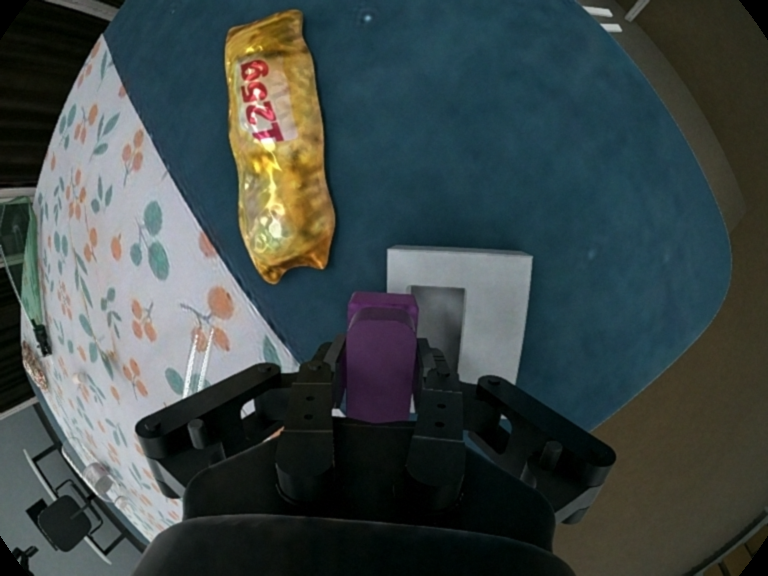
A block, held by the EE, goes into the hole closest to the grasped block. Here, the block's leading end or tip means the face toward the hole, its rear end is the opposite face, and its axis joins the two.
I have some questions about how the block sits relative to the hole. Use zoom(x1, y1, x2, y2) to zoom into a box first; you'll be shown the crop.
zoom(260, 180, 530, 450)
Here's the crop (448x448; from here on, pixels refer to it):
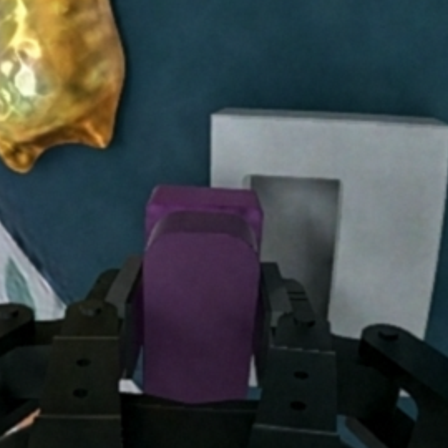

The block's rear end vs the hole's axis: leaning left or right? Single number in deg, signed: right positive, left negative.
11

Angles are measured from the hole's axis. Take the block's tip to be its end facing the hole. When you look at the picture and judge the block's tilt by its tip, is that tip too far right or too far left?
The tip is too far left.

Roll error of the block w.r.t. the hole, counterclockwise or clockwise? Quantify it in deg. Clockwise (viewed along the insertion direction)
clockwise, 2°

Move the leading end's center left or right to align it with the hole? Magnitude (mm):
right, 25.0 mm

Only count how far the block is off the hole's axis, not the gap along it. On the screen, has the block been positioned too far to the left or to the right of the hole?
It has been positioned too far to the left.

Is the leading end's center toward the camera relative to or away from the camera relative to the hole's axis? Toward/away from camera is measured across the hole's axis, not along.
away

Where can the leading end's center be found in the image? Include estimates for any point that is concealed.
(201, 283)

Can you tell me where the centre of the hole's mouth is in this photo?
(287, 271)

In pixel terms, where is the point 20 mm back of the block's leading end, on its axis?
(199, 312)

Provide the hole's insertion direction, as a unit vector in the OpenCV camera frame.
[0.21, -0.21, 0.96]

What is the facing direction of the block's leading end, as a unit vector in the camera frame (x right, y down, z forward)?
[0.02, -0.23, 0.97]

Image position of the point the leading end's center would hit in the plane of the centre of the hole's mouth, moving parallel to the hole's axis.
(209, 269)
